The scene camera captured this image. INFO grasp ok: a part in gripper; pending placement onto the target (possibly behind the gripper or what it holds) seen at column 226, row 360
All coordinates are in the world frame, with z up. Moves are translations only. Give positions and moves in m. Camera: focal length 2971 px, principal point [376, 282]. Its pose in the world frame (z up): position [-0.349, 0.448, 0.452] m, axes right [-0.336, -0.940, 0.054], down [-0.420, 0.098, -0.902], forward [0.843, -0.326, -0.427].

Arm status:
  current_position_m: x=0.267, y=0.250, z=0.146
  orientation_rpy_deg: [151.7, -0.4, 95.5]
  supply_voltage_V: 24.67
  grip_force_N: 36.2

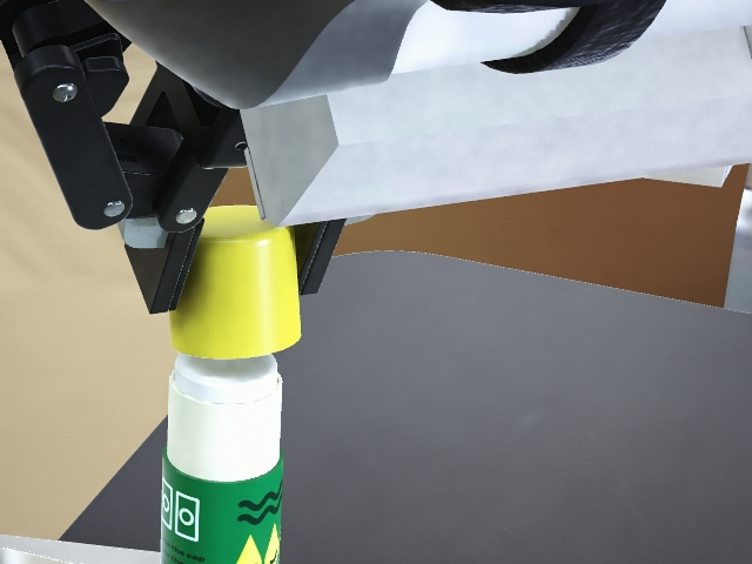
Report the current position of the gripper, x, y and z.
x=0.267, y=0.250, z=0.146
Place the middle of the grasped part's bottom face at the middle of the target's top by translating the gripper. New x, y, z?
x=0.266, y=0.253, z=0.141
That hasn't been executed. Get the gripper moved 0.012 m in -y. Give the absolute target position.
x=0.267, y=0.238, z=0.146
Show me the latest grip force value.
36.2 N
